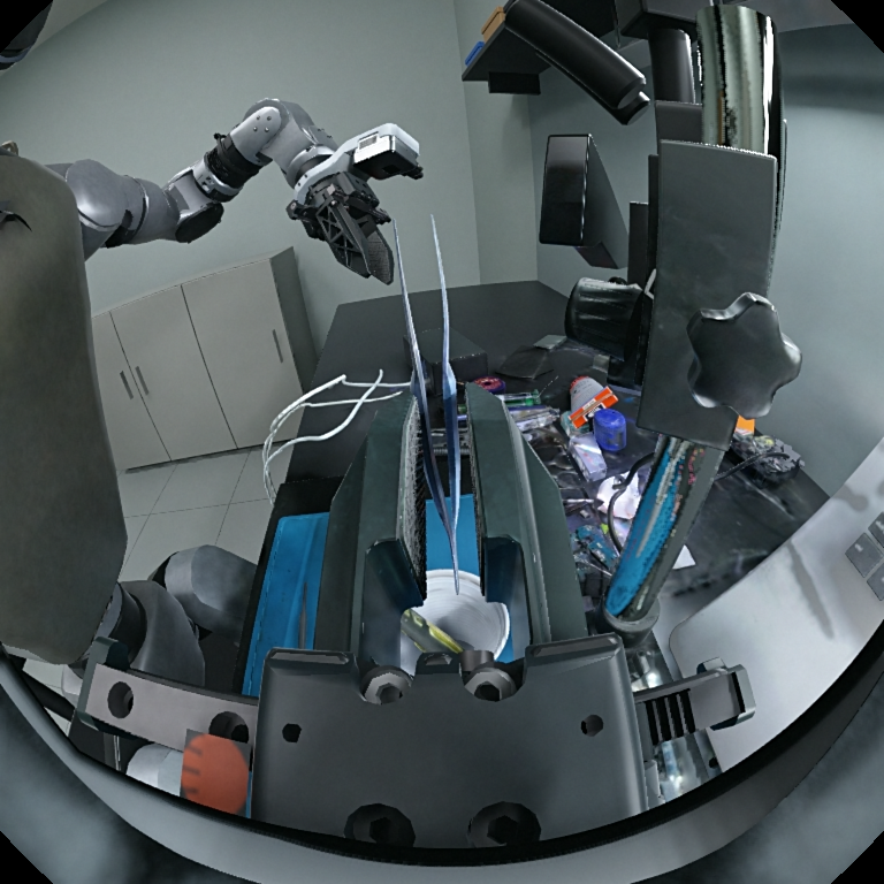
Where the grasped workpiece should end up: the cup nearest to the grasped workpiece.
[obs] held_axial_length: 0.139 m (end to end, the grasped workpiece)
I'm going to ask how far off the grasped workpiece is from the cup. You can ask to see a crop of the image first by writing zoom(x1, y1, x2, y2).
zoom(300, 470, 630, 800)
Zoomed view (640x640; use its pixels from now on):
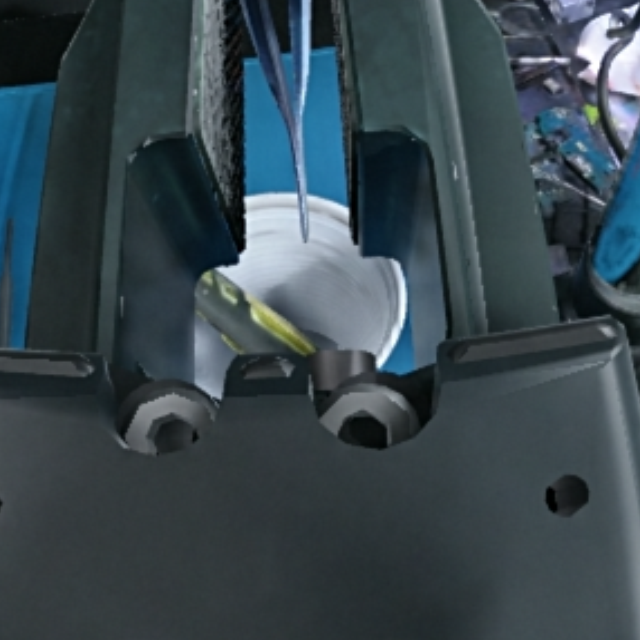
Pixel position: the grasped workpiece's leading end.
(306, 227)
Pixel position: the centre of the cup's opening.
(271, 294)
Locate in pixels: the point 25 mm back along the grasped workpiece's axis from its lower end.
(298, 162)
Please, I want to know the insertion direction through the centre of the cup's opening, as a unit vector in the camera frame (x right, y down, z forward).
[0.09, 0.82, 0.56]
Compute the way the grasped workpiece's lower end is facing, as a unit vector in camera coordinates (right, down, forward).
[0.09, 0.78, 0.62]
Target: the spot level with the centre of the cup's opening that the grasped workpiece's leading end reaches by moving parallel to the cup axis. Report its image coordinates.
(316, 318)
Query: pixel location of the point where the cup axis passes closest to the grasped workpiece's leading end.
(253, 201)
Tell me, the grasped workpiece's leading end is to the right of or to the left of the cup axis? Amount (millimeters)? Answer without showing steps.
10.5 mm right
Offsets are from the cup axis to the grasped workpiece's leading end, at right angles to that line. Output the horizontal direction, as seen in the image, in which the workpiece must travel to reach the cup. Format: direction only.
left
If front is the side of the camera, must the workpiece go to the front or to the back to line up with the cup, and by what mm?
To the back, 9.4 mm.
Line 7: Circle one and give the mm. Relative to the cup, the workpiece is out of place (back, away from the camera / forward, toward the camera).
Forward, toward the camera, 9.4 mm
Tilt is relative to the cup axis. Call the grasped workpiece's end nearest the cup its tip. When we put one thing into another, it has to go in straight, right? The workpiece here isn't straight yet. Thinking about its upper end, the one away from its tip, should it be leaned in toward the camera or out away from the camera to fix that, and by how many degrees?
Out away from the camera, 4 degrees.
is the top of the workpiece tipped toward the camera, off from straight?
yes
